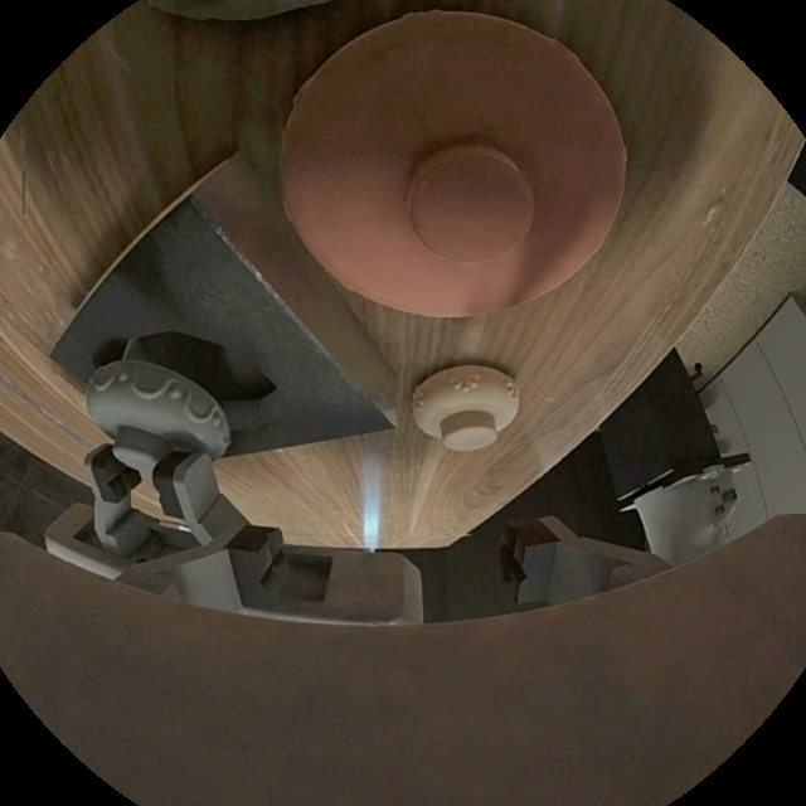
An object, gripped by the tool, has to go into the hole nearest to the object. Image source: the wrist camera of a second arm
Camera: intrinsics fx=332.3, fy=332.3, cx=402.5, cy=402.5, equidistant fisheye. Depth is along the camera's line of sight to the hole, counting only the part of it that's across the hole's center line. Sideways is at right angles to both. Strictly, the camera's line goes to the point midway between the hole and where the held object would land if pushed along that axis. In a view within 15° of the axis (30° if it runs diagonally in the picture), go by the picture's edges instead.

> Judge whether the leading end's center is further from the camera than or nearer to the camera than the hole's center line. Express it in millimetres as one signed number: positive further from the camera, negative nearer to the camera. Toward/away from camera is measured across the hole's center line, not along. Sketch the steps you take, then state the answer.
Leading end at (162, 400), hole at (198, 390)
Gap along the axis ≈ 3.7 mm
Pushed straight in, it lands at (165, 392)
Its miss has a component of 13.5 px further from the camera
Scale that way ≈ 1.15 px/mm
Offset = 13.5 / 1.15 = 11.7 mm
Answer: 11.7
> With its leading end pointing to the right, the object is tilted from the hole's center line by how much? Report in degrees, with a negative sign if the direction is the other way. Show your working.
Leading end at (162, 400)
20 mm back along its center line: (147, 447)
If it were straight, that would be at (147, 447)
The difference has a component of 0.5 px to the left
At about 2.54 px/mm, that's 0.5 / 2.54 = 0.2 mm
Its rear end leans asin(0.2 / 20) = 1° that way, so its leading end points to the right
Answer: 1
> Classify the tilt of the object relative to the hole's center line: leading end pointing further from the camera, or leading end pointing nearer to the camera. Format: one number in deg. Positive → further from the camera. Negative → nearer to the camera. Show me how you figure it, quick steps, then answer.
Leading end at (162, 400)
20 mm back along its center line: (147, 447)
If it were straight, that would be at (147, 447)
The difference has a component of 0.0 px nearer to the camera
At about 0.75 px/mm, that's 0.0 / 0.75 = 0.0 mm
Its rear end leans asin(0.0 / 20) = 0° that way
Answer: 0
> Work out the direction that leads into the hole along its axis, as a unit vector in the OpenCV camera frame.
[-0.02, -0.86, 0.51]
